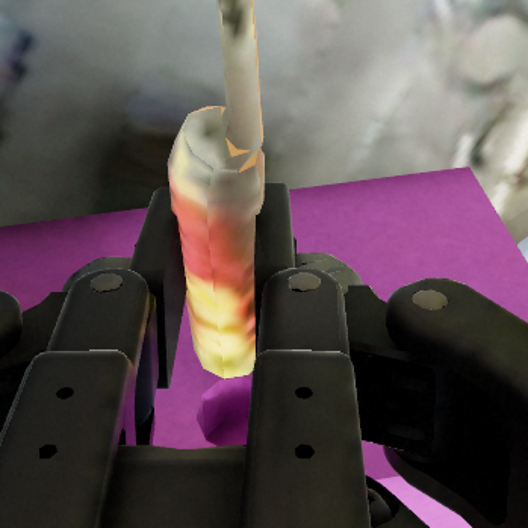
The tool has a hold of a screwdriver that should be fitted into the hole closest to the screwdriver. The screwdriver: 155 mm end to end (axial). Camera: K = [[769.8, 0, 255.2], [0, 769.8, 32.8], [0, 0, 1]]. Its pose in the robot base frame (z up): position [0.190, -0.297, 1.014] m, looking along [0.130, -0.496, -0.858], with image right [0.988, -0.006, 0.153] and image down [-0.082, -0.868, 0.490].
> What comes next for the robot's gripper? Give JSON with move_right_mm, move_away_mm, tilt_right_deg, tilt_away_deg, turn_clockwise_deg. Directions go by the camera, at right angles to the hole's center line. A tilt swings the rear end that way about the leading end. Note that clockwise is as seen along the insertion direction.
{"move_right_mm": -0.2, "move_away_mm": -2.1, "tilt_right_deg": 1, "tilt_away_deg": 8, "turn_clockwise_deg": 0}
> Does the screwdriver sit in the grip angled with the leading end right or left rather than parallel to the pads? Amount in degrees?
1° right
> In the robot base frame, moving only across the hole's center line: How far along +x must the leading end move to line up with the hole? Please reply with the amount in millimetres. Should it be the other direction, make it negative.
-0.4
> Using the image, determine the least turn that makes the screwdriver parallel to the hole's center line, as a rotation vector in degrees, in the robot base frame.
[-8, 0, -2]
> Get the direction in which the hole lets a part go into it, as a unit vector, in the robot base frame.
[0.03, -1.00, 0.00]
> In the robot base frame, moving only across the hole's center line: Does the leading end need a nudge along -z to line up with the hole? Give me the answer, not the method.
No
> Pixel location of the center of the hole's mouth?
(235, 412)
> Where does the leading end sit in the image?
(231, 342)
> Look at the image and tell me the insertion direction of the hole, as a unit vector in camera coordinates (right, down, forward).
[0.03, 0.87, 0.50]
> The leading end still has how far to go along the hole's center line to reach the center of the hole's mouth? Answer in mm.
23.8 mm
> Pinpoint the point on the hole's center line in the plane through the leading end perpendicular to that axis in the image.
(230, 350)
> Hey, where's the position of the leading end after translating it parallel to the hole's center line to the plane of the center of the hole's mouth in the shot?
(235, 404)
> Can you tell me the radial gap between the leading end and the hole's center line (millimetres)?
2.1
